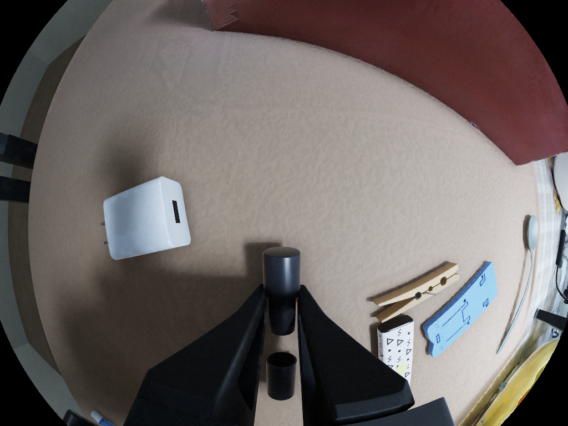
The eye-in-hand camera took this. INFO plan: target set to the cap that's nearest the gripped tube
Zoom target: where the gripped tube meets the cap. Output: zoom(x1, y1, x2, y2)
zoom(200, 200, 390, 390)
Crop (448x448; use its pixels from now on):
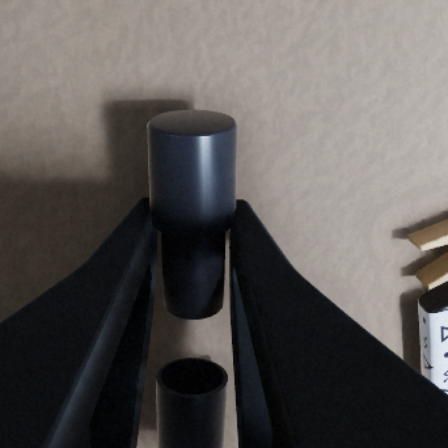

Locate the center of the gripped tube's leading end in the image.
(193, 301)

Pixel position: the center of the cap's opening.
(192, 376)

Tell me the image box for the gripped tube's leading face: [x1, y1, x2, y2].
[163, 284, 224, 319]

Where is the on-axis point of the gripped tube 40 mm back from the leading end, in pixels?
(192, 138)

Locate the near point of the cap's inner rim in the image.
(191, 394)

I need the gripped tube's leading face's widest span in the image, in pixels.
60 px

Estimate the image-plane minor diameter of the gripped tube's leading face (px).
35 px

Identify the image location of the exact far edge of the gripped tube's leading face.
(194, 284)

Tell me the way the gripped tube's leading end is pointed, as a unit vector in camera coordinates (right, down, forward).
[0.00, 0.99, 0.10]

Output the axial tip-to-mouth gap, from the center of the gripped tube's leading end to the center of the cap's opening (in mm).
23.5 mm

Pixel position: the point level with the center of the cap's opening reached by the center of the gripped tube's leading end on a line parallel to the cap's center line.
(192, 380)

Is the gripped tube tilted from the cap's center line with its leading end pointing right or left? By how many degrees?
Right, 1 degree

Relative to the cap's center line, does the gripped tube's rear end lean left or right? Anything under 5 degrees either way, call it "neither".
neither

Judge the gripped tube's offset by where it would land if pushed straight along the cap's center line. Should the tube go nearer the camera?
No

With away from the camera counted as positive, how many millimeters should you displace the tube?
1.9 mm

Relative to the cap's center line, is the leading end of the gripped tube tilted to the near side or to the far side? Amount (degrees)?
Far side, 9 degrees

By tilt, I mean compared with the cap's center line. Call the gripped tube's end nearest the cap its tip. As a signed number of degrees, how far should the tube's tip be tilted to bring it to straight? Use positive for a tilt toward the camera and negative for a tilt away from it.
+9°
